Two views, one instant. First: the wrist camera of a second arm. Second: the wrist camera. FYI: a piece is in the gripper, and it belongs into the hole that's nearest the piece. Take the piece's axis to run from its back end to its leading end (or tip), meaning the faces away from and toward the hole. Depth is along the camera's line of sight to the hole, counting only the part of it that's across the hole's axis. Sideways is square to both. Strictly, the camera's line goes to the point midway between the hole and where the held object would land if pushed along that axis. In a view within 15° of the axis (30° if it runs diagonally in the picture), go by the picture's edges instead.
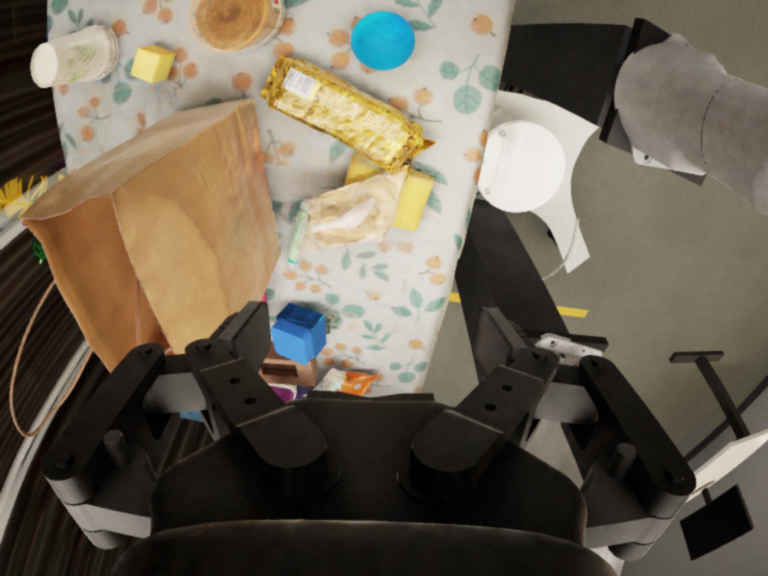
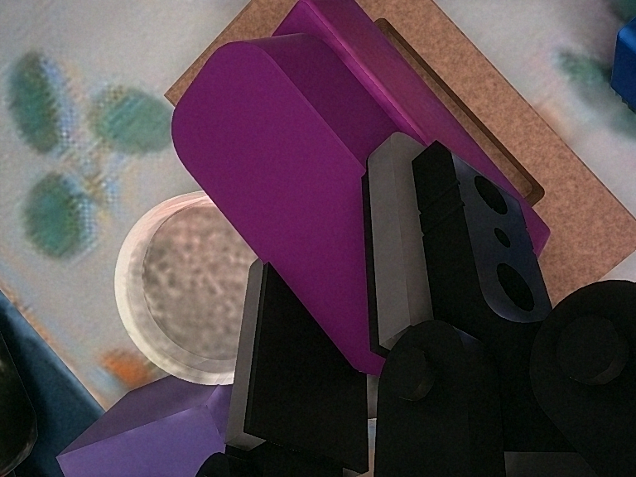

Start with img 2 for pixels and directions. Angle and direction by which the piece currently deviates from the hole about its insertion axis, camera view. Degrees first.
2° clockwise
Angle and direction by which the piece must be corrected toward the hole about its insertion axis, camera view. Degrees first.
2° counterclockwise
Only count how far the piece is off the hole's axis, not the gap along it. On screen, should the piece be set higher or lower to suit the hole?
higher
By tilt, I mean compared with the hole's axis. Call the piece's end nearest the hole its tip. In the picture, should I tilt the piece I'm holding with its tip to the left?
Yes
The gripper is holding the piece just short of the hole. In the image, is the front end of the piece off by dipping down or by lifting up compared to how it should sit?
up
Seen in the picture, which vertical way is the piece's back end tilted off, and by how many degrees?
Down, 12°
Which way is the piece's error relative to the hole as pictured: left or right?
Left
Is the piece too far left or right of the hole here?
left
